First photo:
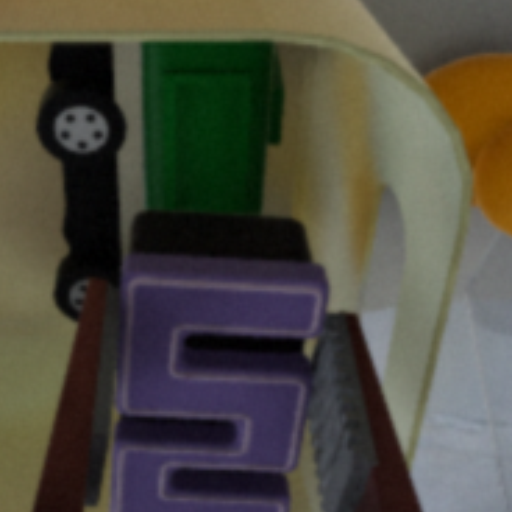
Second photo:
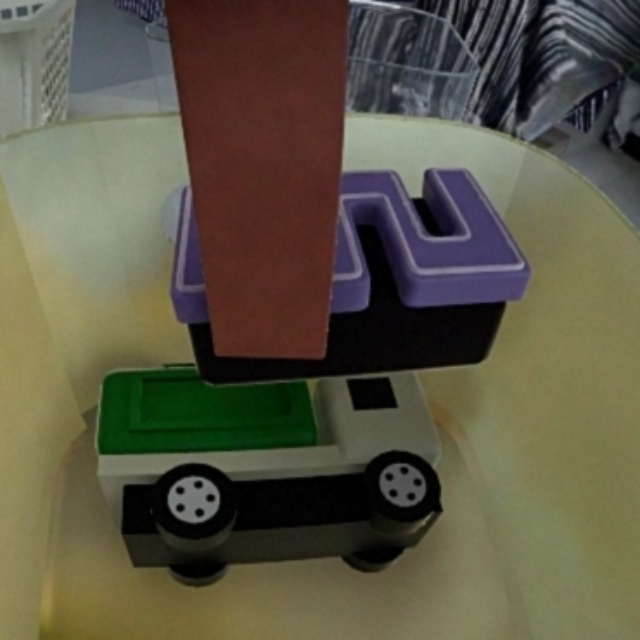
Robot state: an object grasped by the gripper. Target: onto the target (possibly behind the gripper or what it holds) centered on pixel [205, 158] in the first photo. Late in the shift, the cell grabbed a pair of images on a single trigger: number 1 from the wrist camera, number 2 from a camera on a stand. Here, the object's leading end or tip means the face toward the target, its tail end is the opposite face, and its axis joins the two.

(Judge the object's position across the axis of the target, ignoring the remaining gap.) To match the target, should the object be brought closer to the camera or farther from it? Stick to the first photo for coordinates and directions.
Closer
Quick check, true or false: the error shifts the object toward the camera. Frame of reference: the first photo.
False
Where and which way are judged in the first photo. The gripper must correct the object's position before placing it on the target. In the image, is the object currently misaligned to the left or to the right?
To the left
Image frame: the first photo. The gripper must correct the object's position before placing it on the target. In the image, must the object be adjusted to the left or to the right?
To the right
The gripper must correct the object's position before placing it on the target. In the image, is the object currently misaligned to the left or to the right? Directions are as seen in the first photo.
To the left
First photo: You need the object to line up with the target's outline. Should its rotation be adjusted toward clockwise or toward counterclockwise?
It should be adjusted toward counterclockwise.
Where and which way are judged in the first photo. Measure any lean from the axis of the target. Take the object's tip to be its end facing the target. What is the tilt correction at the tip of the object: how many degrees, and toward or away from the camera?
7° toward the camera
